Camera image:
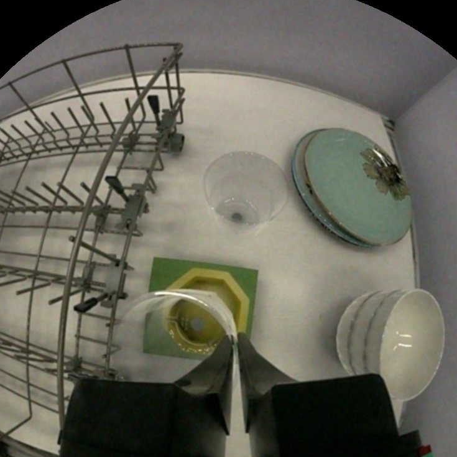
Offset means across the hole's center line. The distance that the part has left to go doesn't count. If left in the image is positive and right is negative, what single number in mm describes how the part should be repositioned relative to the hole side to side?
-6 mm
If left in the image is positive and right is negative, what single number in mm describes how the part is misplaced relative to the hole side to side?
+6 mm
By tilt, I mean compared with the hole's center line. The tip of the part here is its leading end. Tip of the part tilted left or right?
Right
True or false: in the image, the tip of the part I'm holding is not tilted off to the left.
True
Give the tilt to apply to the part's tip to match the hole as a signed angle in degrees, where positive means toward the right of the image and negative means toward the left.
-9°
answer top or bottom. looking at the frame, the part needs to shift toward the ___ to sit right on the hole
top
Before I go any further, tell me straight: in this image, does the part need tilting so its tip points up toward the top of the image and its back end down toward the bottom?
No
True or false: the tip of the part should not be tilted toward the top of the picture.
True
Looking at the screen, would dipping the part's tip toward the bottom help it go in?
Yes
